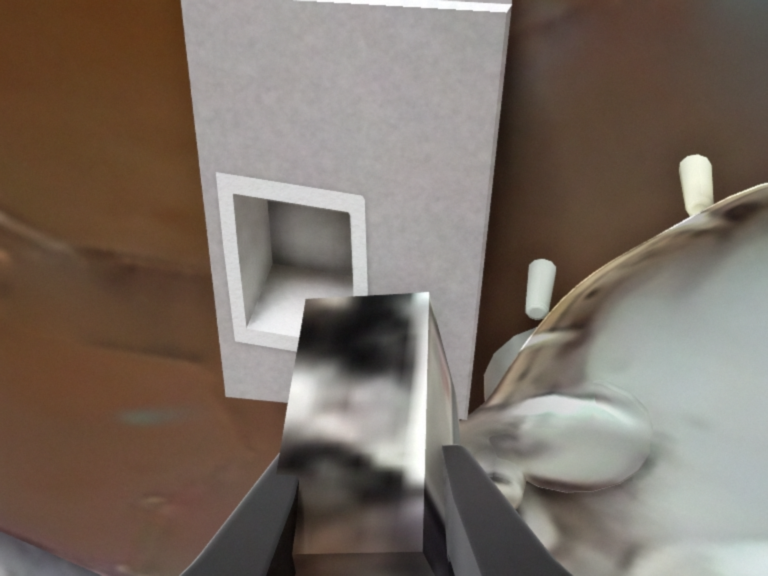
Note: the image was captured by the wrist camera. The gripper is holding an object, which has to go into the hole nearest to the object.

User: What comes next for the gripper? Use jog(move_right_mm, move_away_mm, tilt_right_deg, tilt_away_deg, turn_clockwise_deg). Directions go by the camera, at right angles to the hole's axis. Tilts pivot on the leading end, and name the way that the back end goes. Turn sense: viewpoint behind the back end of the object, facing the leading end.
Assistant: jog(-18.2, 11.8, -7, -10, 0)

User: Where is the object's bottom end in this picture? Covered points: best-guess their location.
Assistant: (387, 354)

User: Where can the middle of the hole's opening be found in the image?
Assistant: (296, 273)

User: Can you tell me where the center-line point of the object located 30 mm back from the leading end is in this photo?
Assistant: (378, 537)

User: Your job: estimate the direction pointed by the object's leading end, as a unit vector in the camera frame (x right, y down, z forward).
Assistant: [0.04, -0.72, 0.69]

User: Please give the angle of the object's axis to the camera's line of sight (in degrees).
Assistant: 51 degrees

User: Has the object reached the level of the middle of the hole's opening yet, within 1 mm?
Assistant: No

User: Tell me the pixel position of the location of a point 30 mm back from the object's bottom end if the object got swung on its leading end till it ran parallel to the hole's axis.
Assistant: (360, 509)

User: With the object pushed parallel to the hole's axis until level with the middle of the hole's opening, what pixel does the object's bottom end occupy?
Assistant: (405, 248)
